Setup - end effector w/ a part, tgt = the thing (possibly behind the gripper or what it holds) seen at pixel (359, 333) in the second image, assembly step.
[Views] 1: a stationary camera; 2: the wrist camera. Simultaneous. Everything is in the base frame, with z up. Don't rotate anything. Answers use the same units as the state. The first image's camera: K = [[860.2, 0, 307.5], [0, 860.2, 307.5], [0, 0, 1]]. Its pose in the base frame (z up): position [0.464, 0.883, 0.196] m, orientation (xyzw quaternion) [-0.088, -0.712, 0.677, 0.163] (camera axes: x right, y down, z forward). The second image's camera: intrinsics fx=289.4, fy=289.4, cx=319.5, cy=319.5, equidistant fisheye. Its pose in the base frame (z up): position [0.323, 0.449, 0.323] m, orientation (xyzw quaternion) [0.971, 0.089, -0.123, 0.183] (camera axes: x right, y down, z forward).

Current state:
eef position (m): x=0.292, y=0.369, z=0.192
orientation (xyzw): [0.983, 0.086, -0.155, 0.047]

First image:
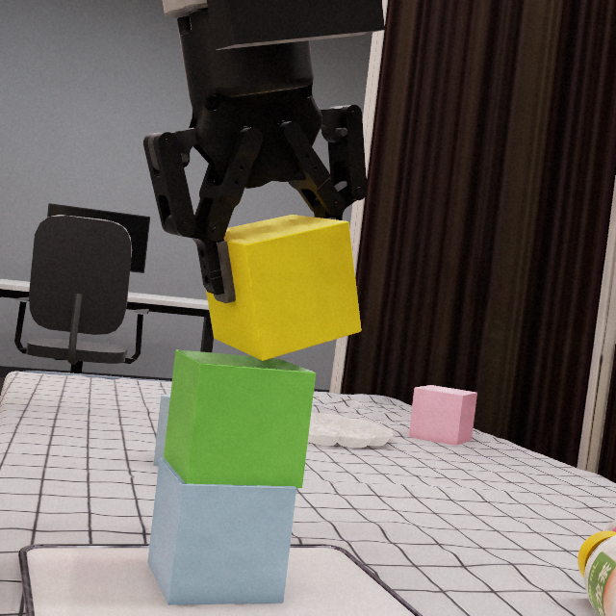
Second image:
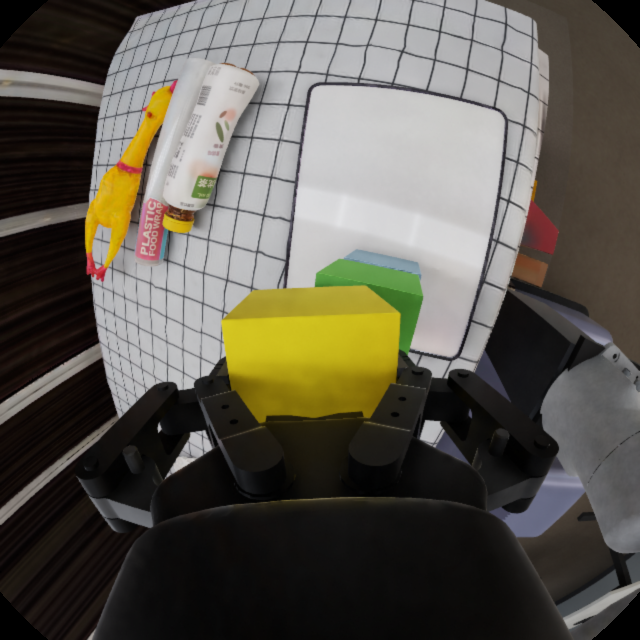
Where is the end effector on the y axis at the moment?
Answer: 0.369
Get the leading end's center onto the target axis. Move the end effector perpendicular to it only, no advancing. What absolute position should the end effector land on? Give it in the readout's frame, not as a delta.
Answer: x=0.320, y=0.374, z=0.192
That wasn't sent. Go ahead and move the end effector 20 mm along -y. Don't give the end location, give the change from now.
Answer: x=0.000, y=-0.020, z=0.000
